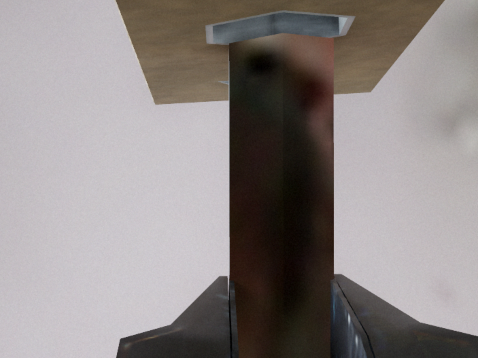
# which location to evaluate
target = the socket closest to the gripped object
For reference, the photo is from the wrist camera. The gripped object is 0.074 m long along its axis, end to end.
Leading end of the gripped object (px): (279, 48)
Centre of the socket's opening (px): (278, 30)
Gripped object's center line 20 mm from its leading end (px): (284, 198)

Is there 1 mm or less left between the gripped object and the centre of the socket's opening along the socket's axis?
Yes
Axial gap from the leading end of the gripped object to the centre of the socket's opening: 0.8 mm
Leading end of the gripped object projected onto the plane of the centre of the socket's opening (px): (279, 42)
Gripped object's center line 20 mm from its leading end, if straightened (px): (286, 199)

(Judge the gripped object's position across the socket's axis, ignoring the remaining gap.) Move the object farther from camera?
No

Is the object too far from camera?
Yes

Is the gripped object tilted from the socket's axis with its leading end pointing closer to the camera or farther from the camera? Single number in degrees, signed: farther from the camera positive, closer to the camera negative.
2

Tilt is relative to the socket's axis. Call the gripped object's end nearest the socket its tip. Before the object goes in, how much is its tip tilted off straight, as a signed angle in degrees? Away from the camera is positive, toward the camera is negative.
+2°
